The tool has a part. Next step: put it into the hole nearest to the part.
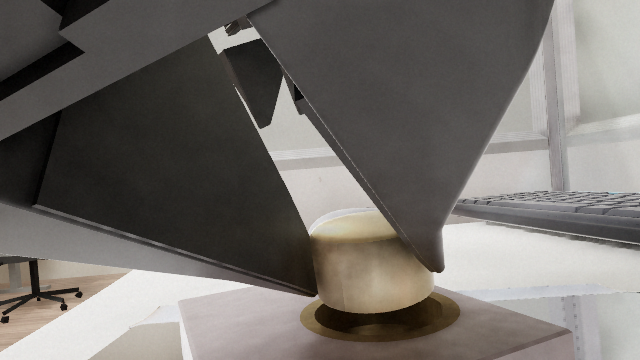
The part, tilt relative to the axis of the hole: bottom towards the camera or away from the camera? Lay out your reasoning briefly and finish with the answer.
Bottom at (375, 286)
10 mm back along its center line: (370, 249)
If it were straight, that would be at (371, 248)
The difference has a component of 0.9 px towards the camera
At about 0.74 px/mm, that's 0.9 / 0.74 = 1.2 mm
Its top leans asin(1.2 / 10) = 7° that way, so its bottom points away from the camera
Answer: Away

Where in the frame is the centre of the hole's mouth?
(377, 309)

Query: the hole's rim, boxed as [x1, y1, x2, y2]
[314, 290, 443, 334]

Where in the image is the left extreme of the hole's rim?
(314, 312)

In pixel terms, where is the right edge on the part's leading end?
(434, 281)

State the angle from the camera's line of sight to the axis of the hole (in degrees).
71

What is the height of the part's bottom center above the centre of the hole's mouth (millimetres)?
6.2

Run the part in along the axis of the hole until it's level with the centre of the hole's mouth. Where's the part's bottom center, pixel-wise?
(377, 310)
